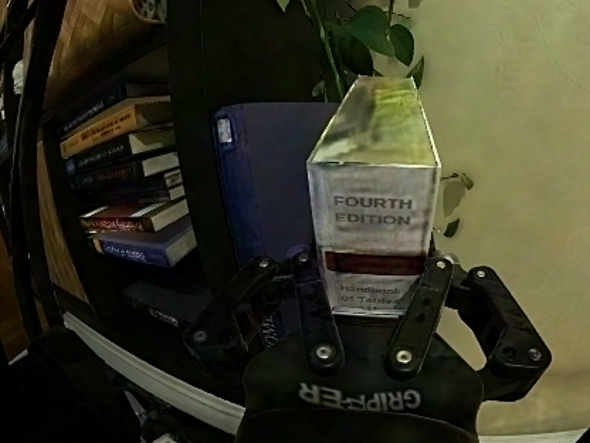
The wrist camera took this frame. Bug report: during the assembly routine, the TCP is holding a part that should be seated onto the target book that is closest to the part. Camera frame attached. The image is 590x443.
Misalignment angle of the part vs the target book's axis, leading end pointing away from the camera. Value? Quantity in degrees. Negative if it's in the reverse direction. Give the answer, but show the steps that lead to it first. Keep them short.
If it were straight, the part would be seen about 72° from end-on
It's seen about 83° from end-on
Its tail end leans 83 - 72 = 11° farther from the camera, so its leading end points closer to the camera
So: -11
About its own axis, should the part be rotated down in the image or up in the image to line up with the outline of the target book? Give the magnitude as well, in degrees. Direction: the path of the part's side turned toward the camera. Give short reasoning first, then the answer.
Across its leading end, its midline runs from (343, 97) to (352, 316)
Matched to the target book, that would run from (350, 93) to (348, 337)
So it's rolled about 15° down in the image
So: 15° up
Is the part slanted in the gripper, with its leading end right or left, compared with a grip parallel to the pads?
Left
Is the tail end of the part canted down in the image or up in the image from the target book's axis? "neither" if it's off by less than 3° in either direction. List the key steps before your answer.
Leading end at (348, 235)
50 mm back along its center line: (407, 238)
If it were straight, that would be at (406, 237)
The difference has a component of 1.2 px down in the image
At about 1.19 px/mm, that's 1.2 / 1.19 = 1.0 mm
Its tail end leans asin(1.0 / 50) = 1° that way, so its leading end points up in the image
So: neither
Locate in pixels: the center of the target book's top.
(324, 234)
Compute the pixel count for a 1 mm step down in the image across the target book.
1.0
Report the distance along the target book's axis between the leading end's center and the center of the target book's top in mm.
35.6 mm
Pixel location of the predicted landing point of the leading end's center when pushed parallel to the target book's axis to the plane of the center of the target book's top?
(311, 233)
